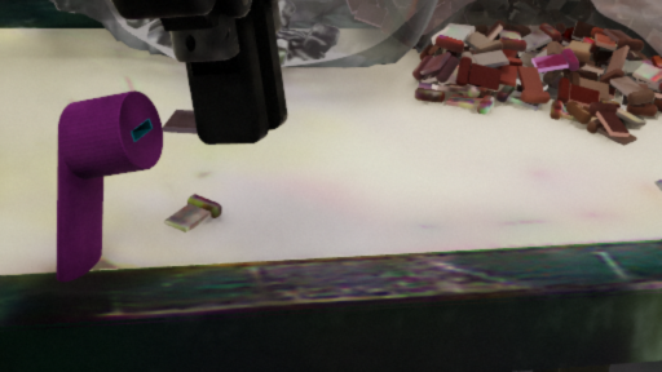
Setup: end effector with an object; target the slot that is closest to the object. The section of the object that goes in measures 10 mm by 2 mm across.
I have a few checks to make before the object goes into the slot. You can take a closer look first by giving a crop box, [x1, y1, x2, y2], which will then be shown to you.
[90, 60, 220, 190]
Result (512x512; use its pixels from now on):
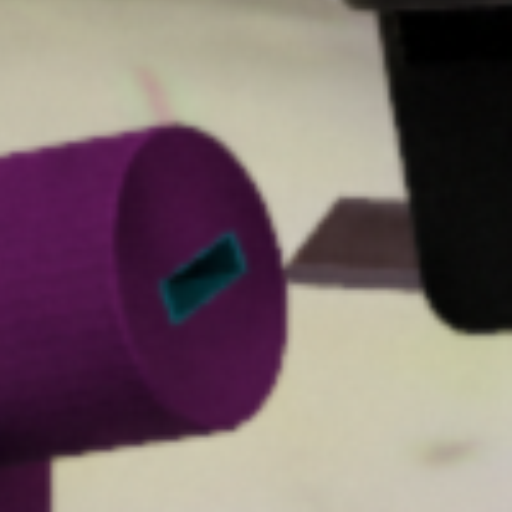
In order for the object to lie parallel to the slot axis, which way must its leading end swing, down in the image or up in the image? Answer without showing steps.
Down
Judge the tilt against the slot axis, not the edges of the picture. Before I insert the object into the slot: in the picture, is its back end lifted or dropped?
Dropped
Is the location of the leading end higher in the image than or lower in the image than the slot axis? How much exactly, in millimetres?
1.5 mm higher
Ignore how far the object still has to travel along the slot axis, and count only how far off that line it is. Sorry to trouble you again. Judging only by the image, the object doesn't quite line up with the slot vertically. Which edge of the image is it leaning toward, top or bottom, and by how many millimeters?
Top, 1.5 mm
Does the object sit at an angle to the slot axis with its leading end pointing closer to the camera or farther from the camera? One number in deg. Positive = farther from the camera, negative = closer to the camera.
-1
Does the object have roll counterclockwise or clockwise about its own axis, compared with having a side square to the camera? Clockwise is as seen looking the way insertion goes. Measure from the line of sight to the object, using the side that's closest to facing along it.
Counterclockwise
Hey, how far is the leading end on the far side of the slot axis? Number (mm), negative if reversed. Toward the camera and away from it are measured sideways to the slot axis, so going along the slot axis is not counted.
4.7
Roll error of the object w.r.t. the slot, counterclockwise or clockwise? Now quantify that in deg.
14° counterclockwise
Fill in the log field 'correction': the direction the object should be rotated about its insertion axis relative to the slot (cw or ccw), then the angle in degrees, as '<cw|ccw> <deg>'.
cw 14
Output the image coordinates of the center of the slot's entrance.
(203, 277)
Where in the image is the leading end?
(312, 239)
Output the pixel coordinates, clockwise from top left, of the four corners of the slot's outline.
(163, 283), (229, 234), (241, 271), (176, 320)
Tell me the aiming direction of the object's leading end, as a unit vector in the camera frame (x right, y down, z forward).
[-0.92, -0.07, 0.38]
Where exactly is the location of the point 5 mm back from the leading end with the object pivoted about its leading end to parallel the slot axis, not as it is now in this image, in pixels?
(366, 230)
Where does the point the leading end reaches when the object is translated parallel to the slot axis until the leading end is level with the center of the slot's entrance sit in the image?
(231, 254)
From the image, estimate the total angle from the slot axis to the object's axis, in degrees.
11
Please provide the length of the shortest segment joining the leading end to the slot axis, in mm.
4.9
